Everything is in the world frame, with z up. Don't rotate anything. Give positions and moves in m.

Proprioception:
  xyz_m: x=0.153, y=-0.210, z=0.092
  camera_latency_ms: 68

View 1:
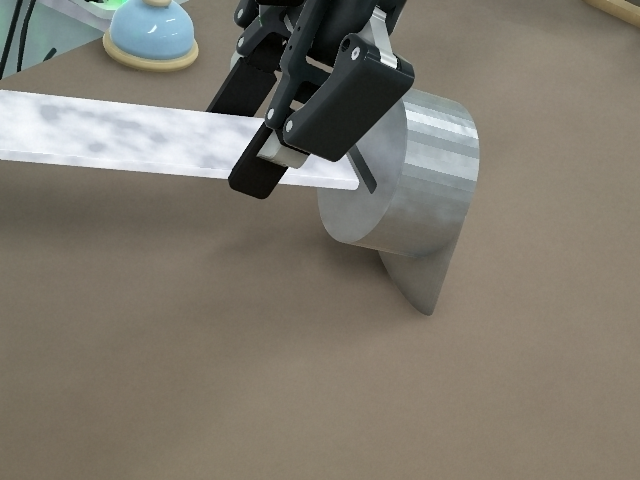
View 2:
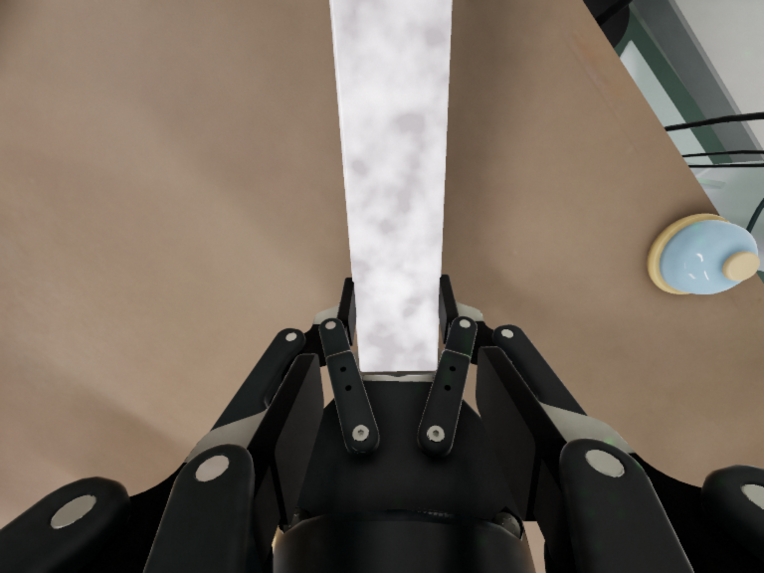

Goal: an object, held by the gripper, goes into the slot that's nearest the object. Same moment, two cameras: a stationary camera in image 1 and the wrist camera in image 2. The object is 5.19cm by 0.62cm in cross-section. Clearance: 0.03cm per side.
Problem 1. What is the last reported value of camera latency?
68 ms
